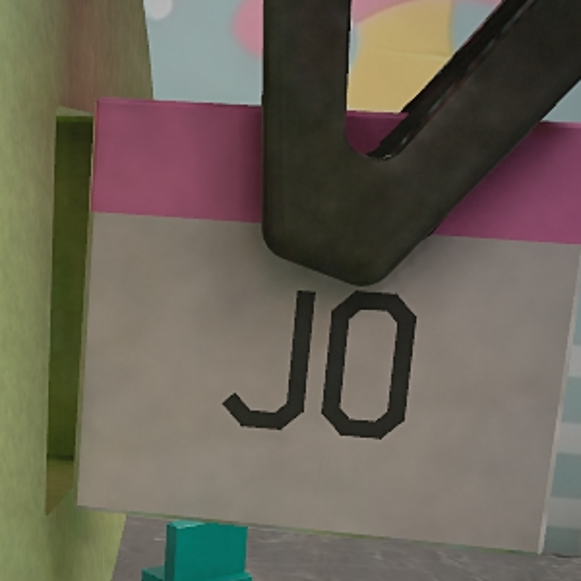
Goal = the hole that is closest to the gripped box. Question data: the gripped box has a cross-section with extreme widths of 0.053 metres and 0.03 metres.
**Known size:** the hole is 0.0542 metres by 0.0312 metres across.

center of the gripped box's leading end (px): (99,298)
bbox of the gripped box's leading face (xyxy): [70, 96, 125, 510]
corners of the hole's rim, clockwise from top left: (56,105), (109,117), (97,462), (44,518)
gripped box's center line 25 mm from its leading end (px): (279,312)
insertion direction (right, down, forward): [-0.97, -0.08, 0.21]
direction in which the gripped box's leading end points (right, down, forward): [-0.99, -0.09, 0.13]
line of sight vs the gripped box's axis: 81.7°
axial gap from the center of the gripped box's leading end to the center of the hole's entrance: 3.7 mm
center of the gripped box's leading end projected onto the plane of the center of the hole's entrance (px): (74,297)
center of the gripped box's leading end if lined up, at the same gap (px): (104,307)
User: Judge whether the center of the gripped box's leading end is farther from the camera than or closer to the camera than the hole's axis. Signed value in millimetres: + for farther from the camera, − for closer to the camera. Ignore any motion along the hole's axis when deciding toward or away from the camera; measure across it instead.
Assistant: -3.2
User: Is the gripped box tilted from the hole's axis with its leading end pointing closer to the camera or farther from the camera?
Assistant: closer
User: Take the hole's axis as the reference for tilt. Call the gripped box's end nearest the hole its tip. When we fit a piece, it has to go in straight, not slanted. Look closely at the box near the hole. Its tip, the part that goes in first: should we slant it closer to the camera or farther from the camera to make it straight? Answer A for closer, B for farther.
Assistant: B
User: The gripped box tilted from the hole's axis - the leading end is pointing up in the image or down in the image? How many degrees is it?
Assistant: 0.9° up
